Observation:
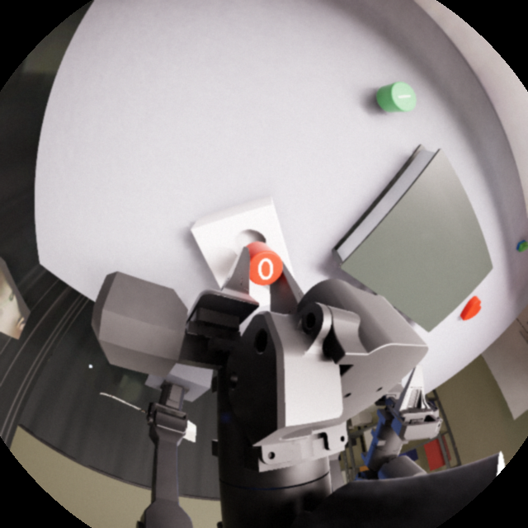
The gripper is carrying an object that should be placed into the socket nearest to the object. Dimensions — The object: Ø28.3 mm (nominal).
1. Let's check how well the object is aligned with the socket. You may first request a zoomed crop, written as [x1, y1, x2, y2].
[200, 200, 300, 300]
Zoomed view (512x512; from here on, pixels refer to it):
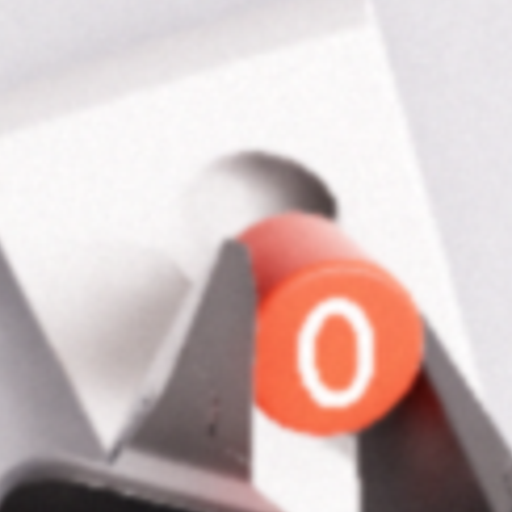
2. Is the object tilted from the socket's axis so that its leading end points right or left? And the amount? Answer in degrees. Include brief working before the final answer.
Leading end at (286, 291)
20 mm back along its center line: (320, 333)
If it were straight, that would be at (283, 358)
The difference has a component of 34.9 px right
At about 6.45 px/mm, that's 34.9 / 6.45 = 5.4 mm
Its tail end leans asin(5.4 / 20) = 16° that way, so its leading end points left
Answer: Left, 16 degrees
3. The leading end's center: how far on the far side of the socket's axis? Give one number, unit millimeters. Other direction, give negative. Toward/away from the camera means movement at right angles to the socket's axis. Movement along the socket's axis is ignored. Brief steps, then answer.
Leading end at (286, 291), socket at (254, 231)
Gap along the axis ≈ 13.8 mm
Pushed straight in, it lands at (288, 251)
Its miss has a component of 17.0 px away from the camera
Scale that way ≈ 4.85 px/mm
Offset = 17.0 / 4.85 = 3.5 mm
Answer: 3.5
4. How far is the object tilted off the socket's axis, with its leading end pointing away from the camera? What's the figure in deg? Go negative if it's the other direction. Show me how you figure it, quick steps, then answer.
Leading end at (286, 291)
20 mm back along its center line: (320, 333)
If it were straight, that would be at (283, 358)
The difference has a component of 23.2 px toward the camera
At about 5.34 px/mm, that's 23.2 / 5.34 = 4.3 mm
Its tail end leans asin(4.3 / 20) = 12° that way, so its leading end points away from the camera
Answer: 12
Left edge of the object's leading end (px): (204, 291)
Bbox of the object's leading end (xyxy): [205, 210, 364, 368]
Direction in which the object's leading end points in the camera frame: [-0.29, -0.36, 0.89]
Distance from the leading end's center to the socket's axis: 7.4 mm
